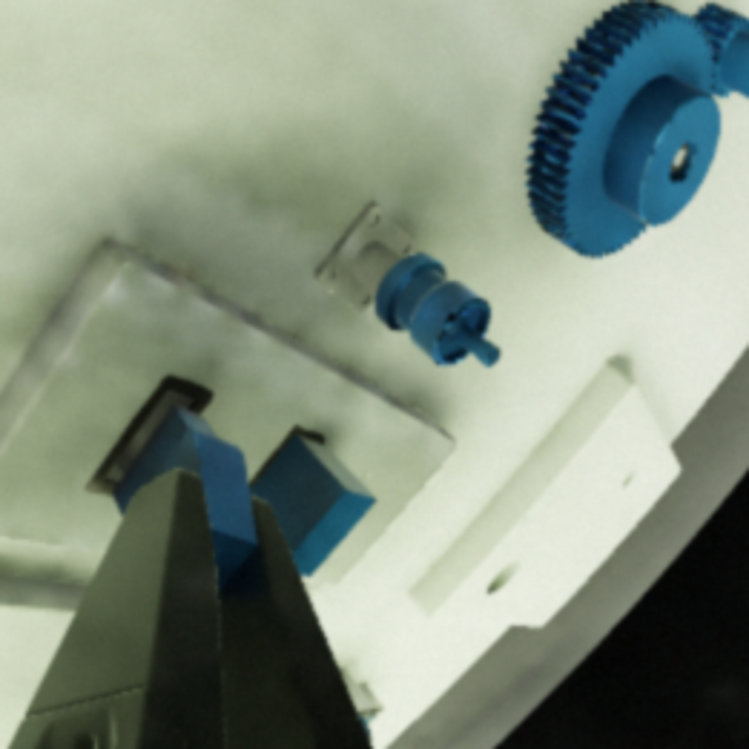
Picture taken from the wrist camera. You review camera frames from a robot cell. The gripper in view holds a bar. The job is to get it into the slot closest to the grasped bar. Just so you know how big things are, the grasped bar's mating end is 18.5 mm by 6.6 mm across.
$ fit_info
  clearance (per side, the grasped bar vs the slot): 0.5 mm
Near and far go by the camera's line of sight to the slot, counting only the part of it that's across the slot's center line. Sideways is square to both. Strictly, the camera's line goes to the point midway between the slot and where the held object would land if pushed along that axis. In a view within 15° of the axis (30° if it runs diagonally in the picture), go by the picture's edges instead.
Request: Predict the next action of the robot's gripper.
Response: Tilt the bar's tail end 6° right and 12° away from the camera, pivoting on its leading end. Twist it 2° clockwise, as seen from its tail end. Then push it straight in.
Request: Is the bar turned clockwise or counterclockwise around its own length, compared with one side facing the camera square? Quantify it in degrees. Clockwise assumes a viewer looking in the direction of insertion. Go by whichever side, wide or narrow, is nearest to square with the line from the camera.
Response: 34° counterclockwise
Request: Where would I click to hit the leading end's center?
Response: [157, 455]
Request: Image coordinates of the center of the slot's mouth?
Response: [150, 440]
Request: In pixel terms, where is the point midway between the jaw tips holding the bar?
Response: [193, 492]
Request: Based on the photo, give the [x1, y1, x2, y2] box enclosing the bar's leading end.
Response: [111, 403, 205, 504]
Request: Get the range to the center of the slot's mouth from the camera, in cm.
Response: 12.8 cm
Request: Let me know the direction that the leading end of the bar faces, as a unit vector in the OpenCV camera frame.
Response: [-0.36, -0.57, 0.74]
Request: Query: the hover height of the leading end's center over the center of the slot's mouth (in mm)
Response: 3.8
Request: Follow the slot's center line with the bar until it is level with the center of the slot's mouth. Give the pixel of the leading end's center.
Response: [146, 441]
